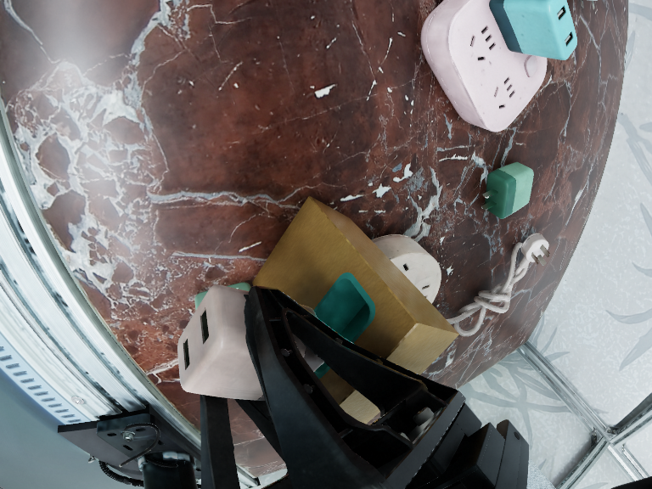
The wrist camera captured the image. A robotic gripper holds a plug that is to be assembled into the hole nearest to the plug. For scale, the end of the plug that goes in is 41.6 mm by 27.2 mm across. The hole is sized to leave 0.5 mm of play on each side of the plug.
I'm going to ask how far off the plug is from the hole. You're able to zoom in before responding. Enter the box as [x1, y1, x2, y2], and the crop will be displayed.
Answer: [110, 170, 420, 480]
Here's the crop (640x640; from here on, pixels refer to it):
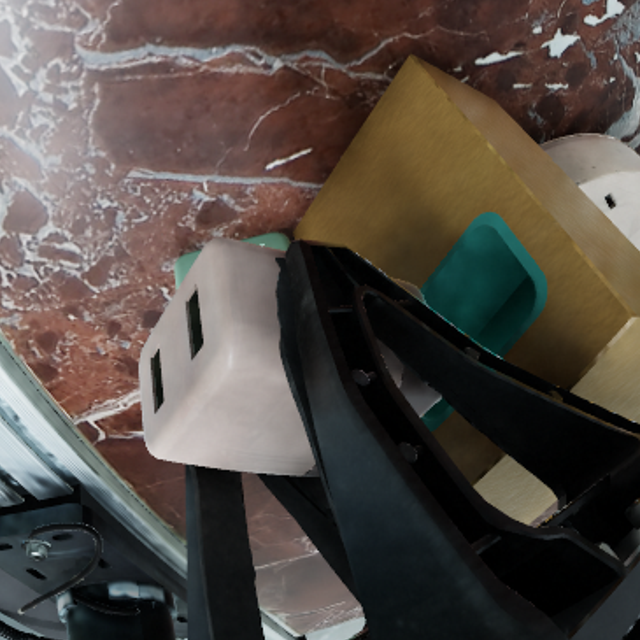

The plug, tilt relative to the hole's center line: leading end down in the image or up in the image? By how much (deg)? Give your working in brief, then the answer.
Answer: Leading end at (438, 390)
50 mm back along its center line: (231, 362)
If it were straight, that would be at (230, 355)
The difference has a component of 6.0 px down in the image
At about 5.53 px/mm, that's 6.0 / 5.53 = 1.1 mm
Its tail end leans asin(1.1 / 50) = 1° that way, so its leading end points up in the image
Answer: up, 1°

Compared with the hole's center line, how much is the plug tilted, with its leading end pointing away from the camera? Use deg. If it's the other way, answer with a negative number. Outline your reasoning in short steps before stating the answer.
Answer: Leading end at (438, 390)
50 mm back along its center line: (231, 362)
If it were straight, that would be at (230, 355)
The difference has a component of 2.5 px towards the camera
At about 2.3 px/mm, that's 2.5 / 2.3 = 1.1 mm
Its tail end leans asin(1.1 / 50) = 1° that way, so its leading end points away from the camera
Answer: 1

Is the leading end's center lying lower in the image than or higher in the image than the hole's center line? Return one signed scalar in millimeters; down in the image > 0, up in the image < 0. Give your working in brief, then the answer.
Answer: Leading end at (438, 390), hole at (455, 323)
Gap along the axis ≈ 0.2 mm
Pushed straight in, it lands at (439, 390)
Its miss has a component of 69.4 px down in the image
Scale that way ≈ 4.44 px/mm
Offset = 69.4 / 4.44 = 15.6 mm
Answer: 15.6

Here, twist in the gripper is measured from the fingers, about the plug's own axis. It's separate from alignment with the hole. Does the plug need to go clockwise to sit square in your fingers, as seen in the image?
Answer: No

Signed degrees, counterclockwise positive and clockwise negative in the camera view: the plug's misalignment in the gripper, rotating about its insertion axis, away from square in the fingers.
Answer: -2°

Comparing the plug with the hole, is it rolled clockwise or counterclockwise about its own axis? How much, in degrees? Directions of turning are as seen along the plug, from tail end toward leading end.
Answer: clockwise, 7°

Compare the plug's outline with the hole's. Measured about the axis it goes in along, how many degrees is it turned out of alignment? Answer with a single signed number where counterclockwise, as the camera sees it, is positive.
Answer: -7 degrees

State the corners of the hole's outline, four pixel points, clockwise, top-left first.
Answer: (484, 213), (545, 297), (426, 431), (384, 342)

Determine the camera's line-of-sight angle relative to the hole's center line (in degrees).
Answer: 48°

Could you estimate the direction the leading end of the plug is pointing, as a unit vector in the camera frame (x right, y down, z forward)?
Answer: [0.72, 0.32, 0.62]
